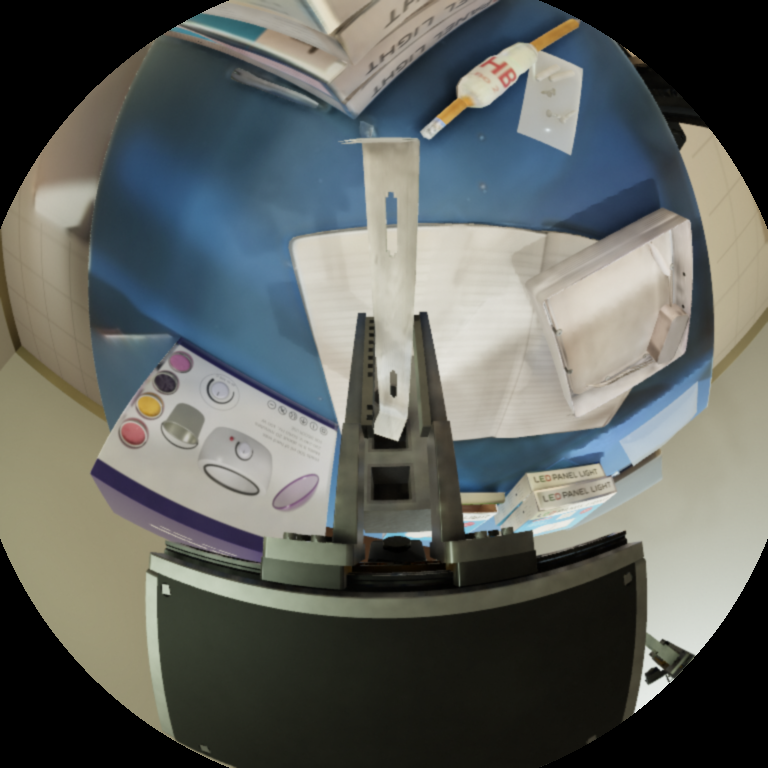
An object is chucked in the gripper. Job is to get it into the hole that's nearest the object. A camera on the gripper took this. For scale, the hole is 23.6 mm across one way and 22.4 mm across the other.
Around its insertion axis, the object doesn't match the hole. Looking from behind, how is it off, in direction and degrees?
Clockwise by 22°
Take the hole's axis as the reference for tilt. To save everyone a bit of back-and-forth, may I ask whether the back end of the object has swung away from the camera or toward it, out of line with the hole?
Toward
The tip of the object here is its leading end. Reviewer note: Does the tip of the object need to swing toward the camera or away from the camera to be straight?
The tip needs to swing 8° toward the camera.
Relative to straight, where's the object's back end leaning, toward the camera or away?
It's leaning toward the camera.
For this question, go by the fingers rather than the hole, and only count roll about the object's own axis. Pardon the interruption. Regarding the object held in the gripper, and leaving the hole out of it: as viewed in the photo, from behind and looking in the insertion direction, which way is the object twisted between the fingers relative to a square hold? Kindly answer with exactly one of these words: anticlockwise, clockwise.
clockwise
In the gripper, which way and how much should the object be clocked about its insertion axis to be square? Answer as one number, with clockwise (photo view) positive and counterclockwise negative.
-21°
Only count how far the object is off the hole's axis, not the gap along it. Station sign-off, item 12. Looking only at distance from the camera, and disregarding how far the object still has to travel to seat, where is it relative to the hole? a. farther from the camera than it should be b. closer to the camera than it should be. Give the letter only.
a
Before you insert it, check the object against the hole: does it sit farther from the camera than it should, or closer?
Farther
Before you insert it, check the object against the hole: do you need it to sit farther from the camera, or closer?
Closer
